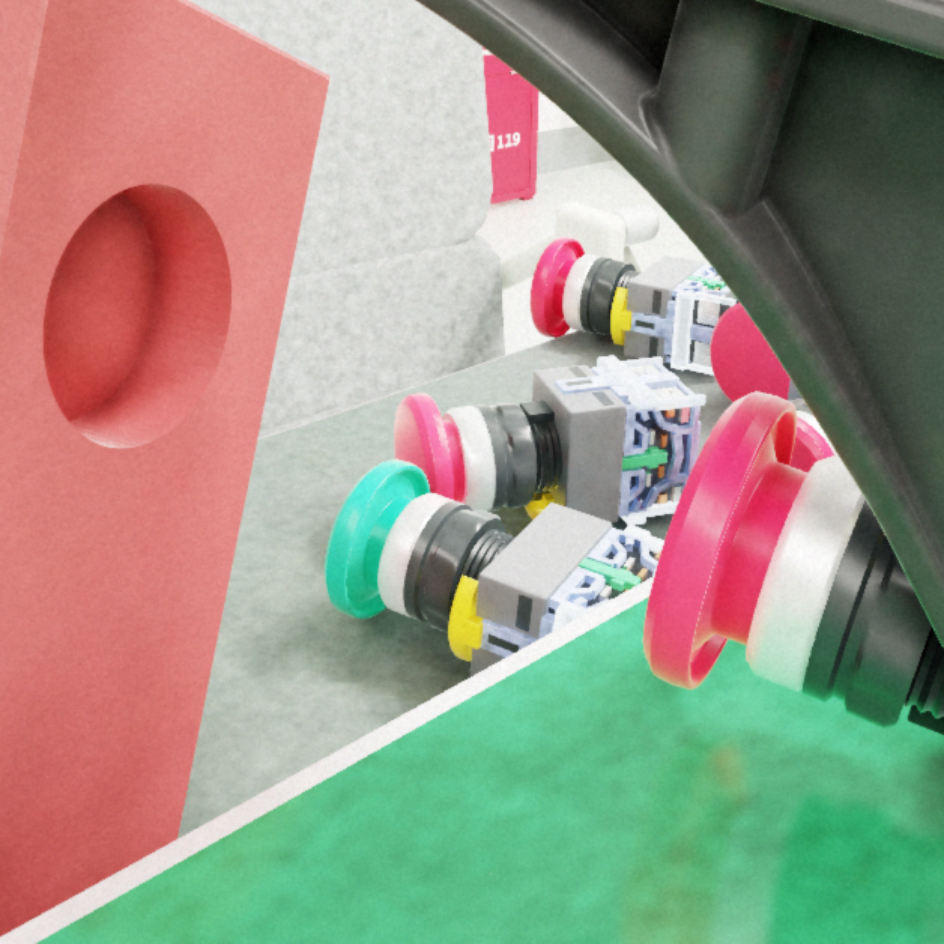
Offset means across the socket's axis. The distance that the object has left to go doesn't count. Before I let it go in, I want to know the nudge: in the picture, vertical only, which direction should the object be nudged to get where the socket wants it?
Up

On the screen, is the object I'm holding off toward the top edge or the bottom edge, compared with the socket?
bottom

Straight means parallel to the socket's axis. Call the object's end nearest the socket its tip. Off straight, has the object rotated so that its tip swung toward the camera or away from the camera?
Toward the camera

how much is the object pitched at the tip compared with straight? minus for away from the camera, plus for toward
+4°

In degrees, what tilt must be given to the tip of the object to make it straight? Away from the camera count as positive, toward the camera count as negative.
+4°

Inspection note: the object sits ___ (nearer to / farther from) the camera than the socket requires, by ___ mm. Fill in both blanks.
Farther from, 8 mm

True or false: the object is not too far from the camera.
False

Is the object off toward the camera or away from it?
away

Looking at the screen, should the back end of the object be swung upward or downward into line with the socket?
upward

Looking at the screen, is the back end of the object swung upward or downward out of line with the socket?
downward

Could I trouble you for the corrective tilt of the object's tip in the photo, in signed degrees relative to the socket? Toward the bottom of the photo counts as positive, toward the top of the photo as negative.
+5°
